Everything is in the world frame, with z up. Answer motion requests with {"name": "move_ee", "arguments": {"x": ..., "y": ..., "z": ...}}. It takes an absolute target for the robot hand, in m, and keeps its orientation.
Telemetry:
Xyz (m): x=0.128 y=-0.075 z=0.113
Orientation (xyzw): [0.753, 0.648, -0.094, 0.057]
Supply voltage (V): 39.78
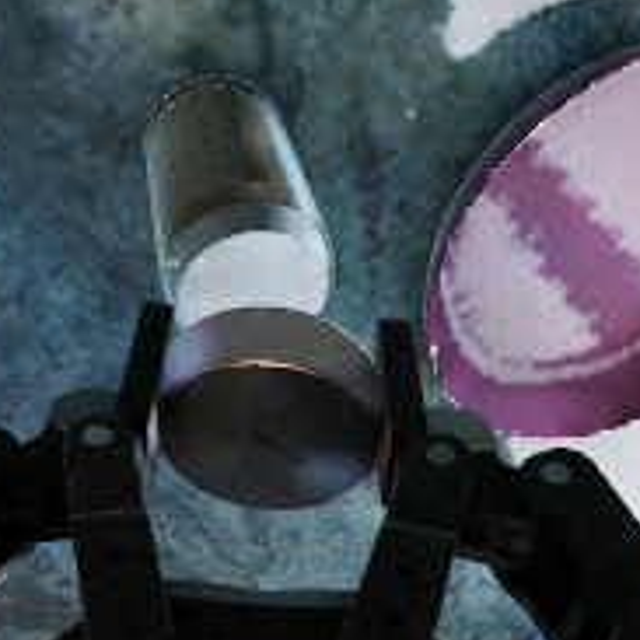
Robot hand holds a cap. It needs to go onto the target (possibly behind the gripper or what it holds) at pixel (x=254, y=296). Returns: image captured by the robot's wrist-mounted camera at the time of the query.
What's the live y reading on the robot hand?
-0.075
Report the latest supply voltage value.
39.78 V
